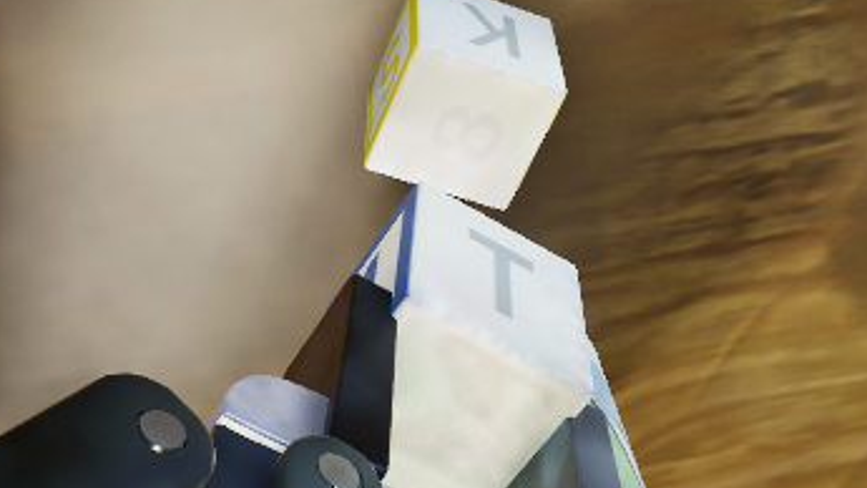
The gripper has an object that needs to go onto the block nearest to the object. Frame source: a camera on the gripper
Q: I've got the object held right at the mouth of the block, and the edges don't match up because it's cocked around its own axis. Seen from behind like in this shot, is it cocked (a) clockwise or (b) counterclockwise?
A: a

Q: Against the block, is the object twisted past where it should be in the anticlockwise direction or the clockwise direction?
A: clockwise

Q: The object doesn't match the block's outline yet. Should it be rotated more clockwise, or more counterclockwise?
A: It should be rotated more counterclockwise.

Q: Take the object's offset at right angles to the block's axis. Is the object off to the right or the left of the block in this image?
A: The left

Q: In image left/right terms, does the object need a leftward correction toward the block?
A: No

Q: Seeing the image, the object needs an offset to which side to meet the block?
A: The right

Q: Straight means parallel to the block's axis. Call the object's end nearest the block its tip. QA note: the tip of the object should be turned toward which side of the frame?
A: Left

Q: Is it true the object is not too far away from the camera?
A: No

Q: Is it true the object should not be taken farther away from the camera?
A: Yes

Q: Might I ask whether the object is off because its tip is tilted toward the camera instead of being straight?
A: No

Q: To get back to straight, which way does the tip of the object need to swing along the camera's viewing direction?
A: Toward the camera
